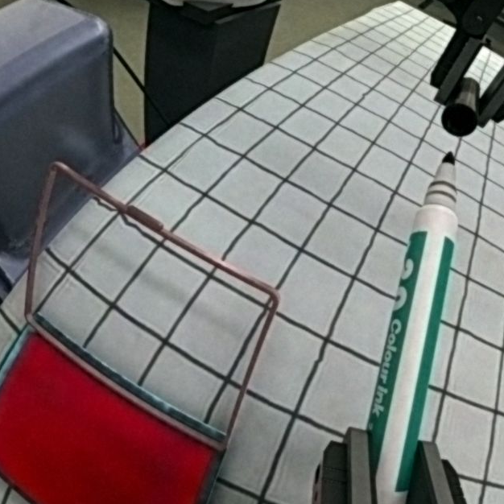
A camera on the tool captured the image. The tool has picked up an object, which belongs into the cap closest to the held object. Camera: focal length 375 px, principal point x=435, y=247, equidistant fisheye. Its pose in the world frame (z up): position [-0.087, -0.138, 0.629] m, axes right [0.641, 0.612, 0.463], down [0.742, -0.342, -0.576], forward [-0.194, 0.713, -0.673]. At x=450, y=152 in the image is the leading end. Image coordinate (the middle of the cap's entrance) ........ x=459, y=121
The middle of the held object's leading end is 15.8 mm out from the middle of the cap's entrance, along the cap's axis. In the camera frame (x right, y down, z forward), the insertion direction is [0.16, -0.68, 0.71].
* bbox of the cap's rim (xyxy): [444, 107, 473, 134]
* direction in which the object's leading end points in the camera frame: [0.18, -0.90, 0.40]
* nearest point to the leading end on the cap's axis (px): x=455, y=137
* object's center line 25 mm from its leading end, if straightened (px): x=441, y=186
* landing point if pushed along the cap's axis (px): x=454, y=135
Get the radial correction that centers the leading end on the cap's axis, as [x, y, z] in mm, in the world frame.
[-1.7, -1.0, 7.1]
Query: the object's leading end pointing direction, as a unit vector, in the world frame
[-0.63, 0.70, 0.34]
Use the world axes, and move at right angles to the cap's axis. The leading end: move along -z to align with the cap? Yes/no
no
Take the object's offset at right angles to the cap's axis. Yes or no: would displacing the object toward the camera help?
Yes
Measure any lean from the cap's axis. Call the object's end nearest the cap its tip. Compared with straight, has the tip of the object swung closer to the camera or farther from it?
closer
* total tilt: 22°
